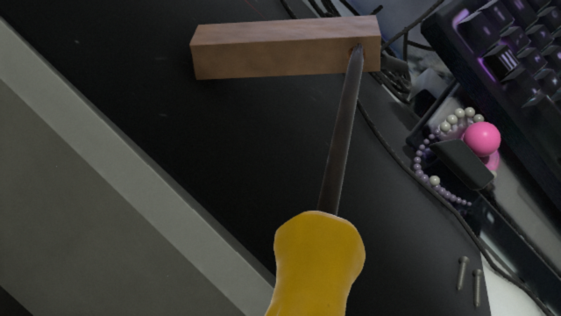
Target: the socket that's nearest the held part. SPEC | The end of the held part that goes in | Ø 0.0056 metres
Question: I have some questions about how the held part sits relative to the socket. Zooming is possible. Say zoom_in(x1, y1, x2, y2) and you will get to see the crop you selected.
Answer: zoom_in(310, 0, 410, 100)
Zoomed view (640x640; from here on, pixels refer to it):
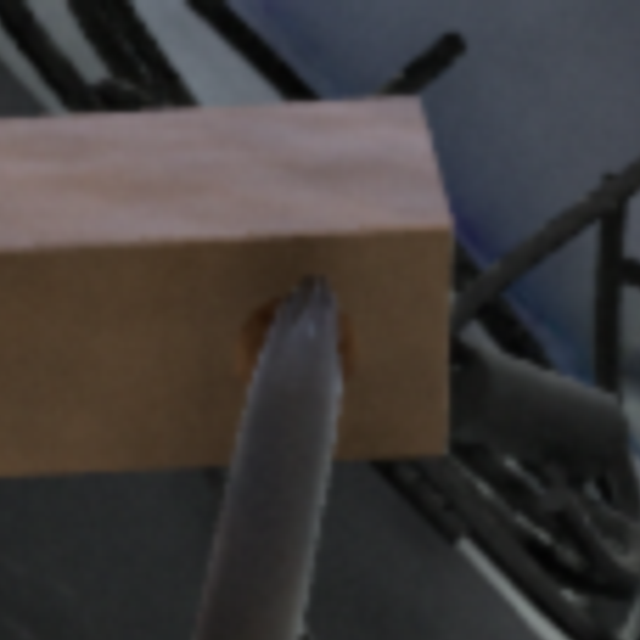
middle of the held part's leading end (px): (316, 282)
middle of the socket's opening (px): (296, 351)
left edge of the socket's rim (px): (235, 363)
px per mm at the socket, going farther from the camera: 13.5
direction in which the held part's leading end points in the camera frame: [0.20, -0.64, 0.74]

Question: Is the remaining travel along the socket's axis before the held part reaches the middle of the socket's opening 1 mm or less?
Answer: yes
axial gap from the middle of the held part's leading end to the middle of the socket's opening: 0.6 mm
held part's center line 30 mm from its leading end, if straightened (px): (352, 480)
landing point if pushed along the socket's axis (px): (316, 278)

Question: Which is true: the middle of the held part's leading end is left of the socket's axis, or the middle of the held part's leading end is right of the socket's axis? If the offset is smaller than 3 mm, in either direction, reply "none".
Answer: none

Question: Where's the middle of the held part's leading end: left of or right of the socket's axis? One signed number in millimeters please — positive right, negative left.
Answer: 2.1

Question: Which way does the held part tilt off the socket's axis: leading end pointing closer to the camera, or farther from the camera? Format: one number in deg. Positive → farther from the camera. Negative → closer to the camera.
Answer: -4

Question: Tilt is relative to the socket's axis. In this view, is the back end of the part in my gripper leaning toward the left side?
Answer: Yes

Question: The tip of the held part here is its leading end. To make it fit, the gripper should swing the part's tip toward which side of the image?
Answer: Left

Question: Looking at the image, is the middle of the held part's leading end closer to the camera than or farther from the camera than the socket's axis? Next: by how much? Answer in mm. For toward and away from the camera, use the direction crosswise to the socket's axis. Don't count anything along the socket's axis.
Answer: closer, 4.9 mm
